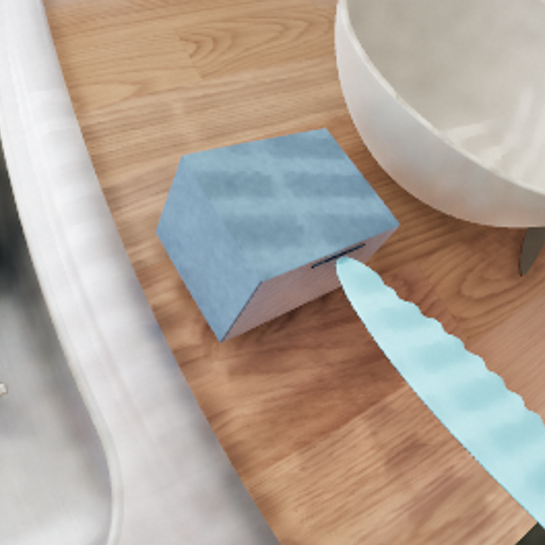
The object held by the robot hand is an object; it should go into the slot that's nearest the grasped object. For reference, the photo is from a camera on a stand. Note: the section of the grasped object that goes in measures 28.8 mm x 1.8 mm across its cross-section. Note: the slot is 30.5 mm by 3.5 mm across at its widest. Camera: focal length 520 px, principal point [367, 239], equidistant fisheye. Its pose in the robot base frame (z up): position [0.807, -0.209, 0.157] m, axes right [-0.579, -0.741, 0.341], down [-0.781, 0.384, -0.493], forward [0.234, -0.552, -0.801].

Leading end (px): [341, 257]
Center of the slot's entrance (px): [340, 255]
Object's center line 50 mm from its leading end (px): [425, 354]
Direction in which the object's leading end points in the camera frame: [-0.60, -0.66, 0.45]
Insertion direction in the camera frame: [-0.58, -0.78, 0.23]
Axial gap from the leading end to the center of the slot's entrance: 1 mm
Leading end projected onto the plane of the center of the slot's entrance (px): [339, 255]
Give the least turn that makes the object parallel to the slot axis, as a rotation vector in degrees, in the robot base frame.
[0, -14, 3]
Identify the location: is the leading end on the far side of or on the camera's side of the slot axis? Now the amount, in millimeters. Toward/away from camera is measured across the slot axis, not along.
Unclear from this view: somewhere between 6 mm to the camera's side and 8 mm to the far side. I'd look again from closer, or from another side.
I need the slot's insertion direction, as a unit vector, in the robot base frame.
[1.00, 0.00, 0.00]
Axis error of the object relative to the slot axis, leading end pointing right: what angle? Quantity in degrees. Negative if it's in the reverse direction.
-4
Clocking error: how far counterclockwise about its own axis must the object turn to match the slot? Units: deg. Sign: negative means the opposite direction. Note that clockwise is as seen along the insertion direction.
4
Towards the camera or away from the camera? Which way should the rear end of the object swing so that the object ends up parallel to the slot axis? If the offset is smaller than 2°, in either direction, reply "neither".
Away
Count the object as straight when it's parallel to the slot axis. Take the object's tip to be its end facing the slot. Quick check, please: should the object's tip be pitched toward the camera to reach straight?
Yes
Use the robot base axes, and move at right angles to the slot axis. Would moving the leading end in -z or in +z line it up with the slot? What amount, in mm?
0 mm
